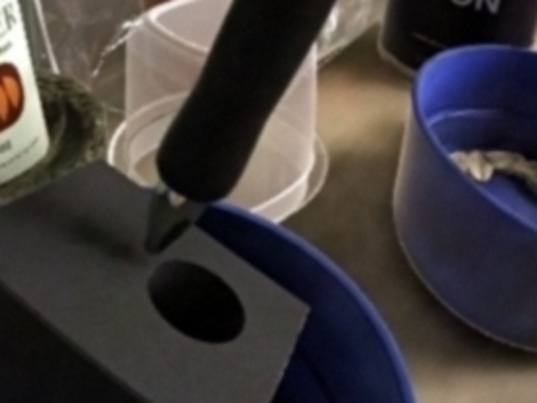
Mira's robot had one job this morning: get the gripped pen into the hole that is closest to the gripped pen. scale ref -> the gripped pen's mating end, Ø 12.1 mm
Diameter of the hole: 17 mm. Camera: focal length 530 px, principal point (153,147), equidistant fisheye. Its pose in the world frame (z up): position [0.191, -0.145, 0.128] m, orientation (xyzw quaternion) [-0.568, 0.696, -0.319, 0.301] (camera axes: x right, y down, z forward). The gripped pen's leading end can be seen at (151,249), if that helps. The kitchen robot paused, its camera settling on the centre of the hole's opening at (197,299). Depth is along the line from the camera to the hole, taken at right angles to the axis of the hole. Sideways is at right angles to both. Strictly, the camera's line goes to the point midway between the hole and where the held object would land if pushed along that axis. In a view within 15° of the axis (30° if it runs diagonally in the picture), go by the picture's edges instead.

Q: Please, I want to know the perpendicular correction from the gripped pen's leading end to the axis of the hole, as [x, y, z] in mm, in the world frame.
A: [-6.8, -6.9, -3.4]

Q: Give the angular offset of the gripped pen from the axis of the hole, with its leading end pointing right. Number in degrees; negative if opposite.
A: 1

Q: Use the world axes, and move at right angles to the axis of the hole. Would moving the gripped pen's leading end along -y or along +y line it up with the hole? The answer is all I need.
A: -y

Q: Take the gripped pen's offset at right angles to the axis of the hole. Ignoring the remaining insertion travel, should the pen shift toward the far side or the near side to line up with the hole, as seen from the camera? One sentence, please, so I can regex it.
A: It should shift toward the near side.

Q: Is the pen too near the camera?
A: No

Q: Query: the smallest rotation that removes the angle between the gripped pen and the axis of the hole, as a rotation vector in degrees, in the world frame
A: [2, 0, 0]

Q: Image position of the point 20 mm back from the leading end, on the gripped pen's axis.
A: (208,145)

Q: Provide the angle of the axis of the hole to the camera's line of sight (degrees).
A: 52

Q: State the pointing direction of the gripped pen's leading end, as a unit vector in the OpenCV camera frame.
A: [-0.38, 0.80, 0.46]

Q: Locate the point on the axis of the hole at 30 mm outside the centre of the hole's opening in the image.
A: (303,144)

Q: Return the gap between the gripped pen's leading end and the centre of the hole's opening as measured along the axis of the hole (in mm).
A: 3

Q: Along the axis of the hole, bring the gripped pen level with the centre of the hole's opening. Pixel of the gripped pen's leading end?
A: (144,261)

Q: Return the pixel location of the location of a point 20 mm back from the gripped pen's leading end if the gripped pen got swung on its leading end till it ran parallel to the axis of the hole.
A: (212,146)
